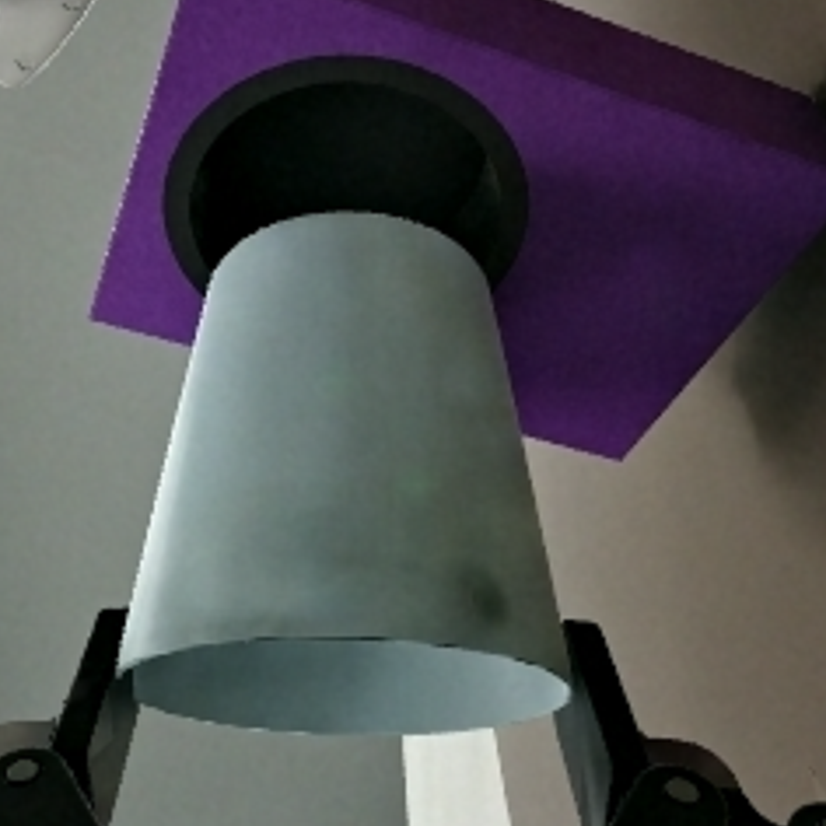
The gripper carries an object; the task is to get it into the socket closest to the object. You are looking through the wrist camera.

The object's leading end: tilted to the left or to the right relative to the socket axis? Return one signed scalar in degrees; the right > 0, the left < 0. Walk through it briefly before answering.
Leading end at (349, 283)
50 mm back along its center line: (345, 510)
If it were straight, that would be at (350, 469)
The difference has a component of 4.9 px to the left
At about 5.59 px/mm, that's 4.9 / 5.59 = 0.9 mm
Its back end leans asin(0.9 / 50) = 1° that way, so its leading end points to the right
Final answer: 1
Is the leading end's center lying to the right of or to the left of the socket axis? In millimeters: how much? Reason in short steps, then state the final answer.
Leading end at (349, 283), socket at (344, 220)
Gap along the axis ≈ 6.8 mm
Pushed straight in, it lands at (349, 263)
Its miss has a component of 4.5 px to the right
Scale that way ≈ 4.75 px/mm
Offset = 4.5 / 4.75 = 0.9 mm
Final answer: right, 0.9 mm
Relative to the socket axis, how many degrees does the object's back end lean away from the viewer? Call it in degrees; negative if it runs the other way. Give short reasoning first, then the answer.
Leading end at (349, 283)
50 mm back along its center line: (345, 510)
If it were straight, that would be at (350, 469)
The difference has a component of 50.1 px away from the viewer
At about 3.53 px/mm, that's 50.1 / 3.53 = 14.2 mm
Its back end leans asin(14.2 / 50) = 16° that way, so its leading end points toward the viewer
Final answer: 16
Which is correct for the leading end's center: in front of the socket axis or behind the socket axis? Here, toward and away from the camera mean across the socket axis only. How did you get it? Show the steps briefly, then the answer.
Leading end at (349, 283), socket at (344, 220)
Gap along the axis ≈ 6.8 mm
Pushed straight in, it lands at (349, 263)
Its miss has a component of 42.5 px away from the viewer
Scale that way ≈ 3.76 px/mm
Offset = 42.5 / 3.76 = 11.3 mm
Final answer: behind
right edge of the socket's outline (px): (500, 220)
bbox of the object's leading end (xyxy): [223, 205, 476, 347]
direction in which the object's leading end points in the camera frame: [0.03, -0.85, 0.52]
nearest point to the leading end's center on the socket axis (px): (344, 241)
